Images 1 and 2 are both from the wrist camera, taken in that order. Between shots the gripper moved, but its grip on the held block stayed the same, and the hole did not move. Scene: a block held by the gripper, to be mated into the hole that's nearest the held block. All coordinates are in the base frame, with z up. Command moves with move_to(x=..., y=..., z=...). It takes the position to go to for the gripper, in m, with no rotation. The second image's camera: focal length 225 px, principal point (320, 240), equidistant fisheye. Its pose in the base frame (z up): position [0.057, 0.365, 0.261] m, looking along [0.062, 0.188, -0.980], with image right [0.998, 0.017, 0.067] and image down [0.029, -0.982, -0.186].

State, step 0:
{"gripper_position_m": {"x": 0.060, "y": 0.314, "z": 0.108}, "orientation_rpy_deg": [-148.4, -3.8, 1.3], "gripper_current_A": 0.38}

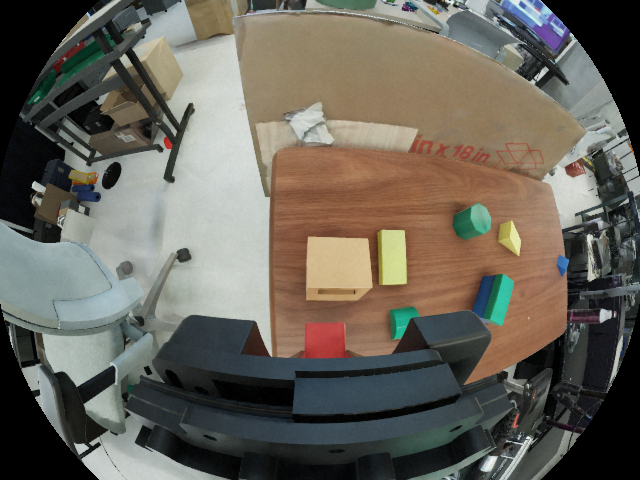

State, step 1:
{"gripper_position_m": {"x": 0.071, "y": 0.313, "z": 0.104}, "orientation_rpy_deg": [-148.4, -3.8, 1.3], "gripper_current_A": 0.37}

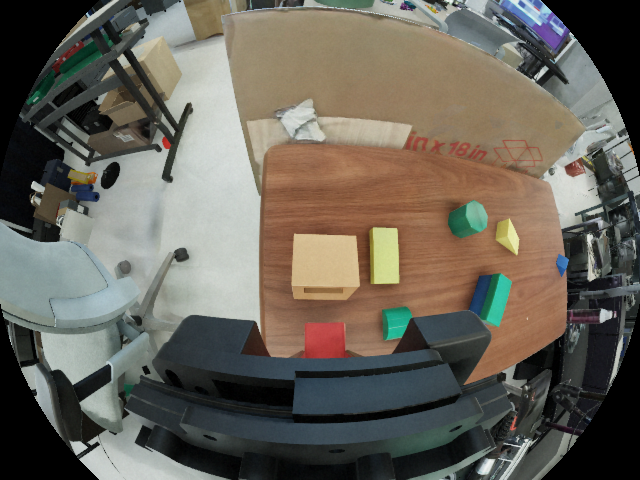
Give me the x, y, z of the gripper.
{"x": 0.071, "y": 0.313, "z": 0.104}
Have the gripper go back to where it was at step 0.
move_to(x=0.060, y=0.314, z=0.108)
